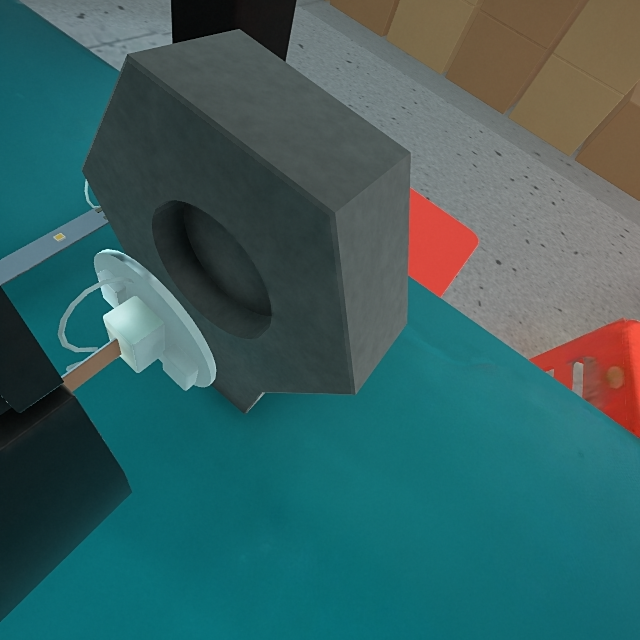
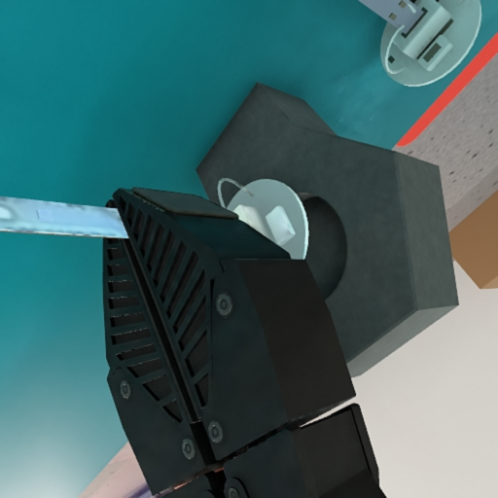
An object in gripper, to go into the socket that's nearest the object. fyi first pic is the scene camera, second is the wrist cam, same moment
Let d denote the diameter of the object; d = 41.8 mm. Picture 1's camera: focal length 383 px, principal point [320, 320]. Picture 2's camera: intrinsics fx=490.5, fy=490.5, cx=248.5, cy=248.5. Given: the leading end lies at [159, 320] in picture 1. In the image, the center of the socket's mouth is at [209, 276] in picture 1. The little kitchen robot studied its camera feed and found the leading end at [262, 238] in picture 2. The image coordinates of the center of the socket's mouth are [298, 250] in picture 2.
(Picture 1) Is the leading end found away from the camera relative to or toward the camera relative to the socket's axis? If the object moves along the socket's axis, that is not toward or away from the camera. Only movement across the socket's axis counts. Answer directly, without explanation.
away
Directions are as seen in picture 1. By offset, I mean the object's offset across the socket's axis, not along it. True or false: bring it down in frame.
False
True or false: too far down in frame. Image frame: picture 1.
True
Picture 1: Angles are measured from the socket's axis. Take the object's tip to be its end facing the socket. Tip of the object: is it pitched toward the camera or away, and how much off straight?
Toward, 3°
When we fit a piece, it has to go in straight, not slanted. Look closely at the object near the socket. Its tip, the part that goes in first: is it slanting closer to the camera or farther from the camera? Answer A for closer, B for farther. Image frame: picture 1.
A
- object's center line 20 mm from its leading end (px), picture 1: [87, 371]
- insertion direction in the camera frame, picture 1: [0.56, -0.59, 0.58]
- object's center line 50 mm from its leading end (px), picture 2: [141, 222]
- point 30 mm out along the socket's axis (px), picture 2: [240, 248]
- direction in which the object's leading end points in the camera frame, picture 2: [0.70, 0.08, 0.71]
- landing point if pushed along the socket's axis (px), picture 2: [293, 240]
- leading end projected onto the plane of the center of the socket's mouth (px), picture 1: [207, 285]
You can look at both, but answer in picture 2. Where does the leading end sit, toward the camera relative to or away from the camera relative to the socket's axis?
away
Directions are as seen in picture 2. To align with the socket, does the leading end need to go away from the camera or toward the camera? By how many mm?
toward, 3 mm
